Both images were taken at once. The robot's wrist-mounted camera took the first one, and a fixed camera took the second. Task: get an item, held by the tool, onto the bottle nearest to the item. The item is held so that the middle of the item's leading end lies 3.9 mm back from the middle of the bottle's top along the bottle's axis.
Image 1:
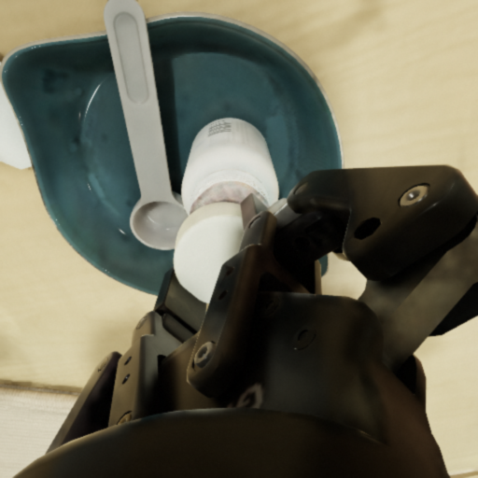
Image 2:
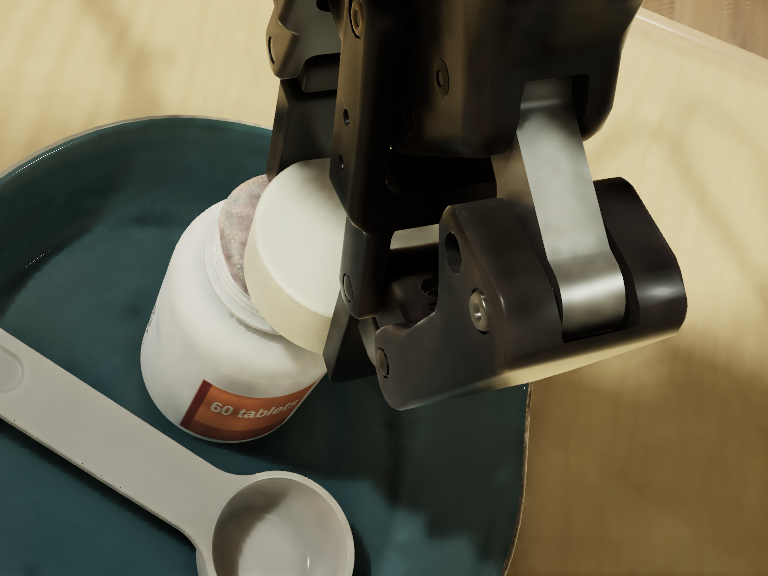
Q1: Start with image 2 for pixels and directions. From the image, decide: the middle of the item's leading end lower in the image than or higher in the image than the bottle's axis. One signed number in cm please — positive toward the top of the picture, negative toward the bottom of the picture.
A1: -0.88
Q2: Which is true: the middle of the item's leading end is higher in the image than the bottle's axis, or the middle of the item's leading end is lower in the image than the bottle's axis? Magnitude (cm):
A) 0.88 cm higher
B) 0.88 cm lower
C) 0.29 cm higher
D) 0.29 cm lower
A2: B
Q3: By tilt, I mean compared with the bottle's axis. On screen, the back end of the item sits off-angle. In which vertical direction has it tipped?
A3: Up
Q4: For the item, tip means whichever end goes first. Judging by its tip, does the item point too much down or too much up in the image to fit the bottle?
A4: down
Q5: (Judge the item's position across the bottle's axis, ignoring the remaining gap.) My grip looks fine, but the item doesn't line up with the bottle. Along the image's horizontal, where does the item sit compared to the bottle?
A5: To the right of it.
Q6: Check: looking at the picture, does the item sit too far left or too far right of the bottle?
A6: Too far right
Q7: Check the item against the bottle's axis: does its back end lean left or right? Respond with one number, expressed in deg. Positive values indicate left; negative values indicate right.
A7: 5
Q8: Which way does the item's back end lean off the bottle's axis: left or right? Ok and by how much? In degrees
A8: Left, 5°
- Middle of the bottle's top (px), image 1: [230, 219]
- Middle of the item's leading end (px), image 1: [223, 246]
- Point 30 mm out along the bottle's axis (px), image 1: [231, 255]
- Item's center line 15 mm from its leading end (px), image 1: [224, 261]
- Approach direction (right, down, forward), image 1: [-0.03, -0.52, 0.85]
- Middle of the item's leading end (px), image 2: [339, 272]
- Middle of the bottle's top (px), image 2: [296, 240]
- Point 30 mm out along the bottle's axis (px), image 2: [332, 178]
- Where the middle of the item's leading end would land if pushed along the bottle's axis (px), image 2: [334, 279]
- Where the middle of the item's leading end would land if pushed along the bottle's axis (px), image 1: [223, 242]
